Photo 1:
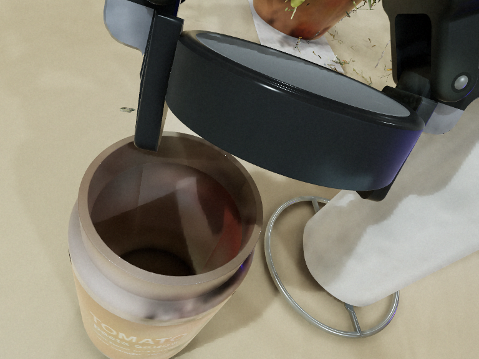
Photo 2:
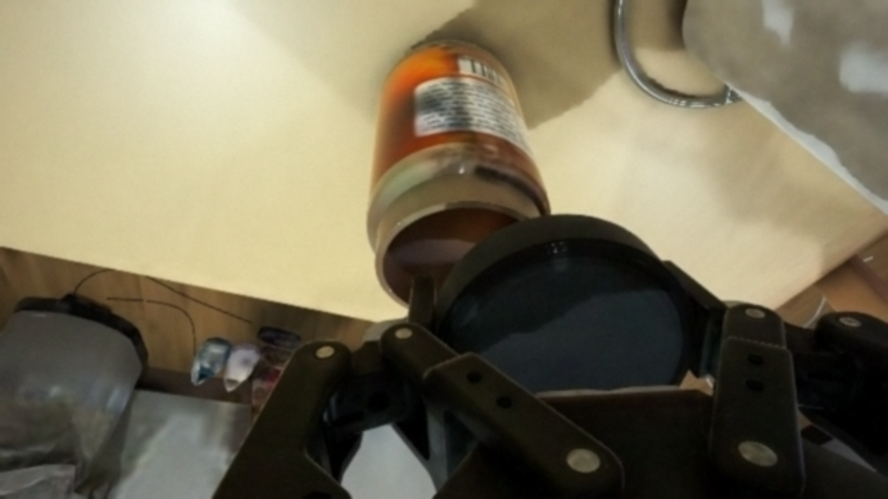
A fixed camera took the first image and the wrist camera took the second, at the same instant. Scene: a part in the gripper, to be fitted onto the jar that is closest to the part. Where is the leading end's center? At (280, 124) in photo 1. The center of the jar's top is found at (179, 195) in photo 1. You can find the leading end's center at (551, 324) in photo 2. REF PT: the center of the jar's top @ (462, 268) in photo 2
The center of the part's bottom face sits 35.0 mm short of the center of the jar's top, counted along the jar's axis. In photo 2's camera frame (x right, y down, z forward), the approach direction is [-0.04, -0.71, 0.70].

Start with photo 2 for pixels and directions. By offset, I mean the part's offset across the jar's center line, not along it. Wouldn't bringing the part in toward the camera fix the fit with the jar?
No

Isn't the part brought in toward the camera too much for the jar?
Yes

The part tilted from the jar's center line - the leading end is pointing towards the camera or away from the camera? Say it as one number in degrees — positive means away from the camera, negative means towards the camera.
+20

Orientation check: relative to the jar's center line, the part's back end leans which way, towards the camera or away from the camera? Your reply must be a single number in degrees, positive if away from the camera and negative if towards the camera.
-20

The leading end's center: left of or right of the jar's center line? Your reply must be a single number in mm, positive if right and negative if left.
+26

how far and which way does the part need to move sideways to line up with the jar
26 mm left
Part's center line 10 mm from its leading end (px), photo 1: (292, 94)
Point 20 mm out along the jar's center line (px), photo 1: (190, 160)
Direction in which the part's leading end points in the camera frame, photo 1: [-0.30, 0.83, 0.47]
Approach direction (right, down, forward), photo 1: [-0.31, 0.60, 0.74]
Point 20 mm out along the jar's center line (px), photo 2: (467, 310)
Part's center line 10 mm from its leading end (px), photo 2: (559, 343)
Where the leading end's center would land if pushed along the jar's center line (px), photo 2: (531, 245)
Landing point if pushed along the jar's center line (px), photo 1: (245, 187)
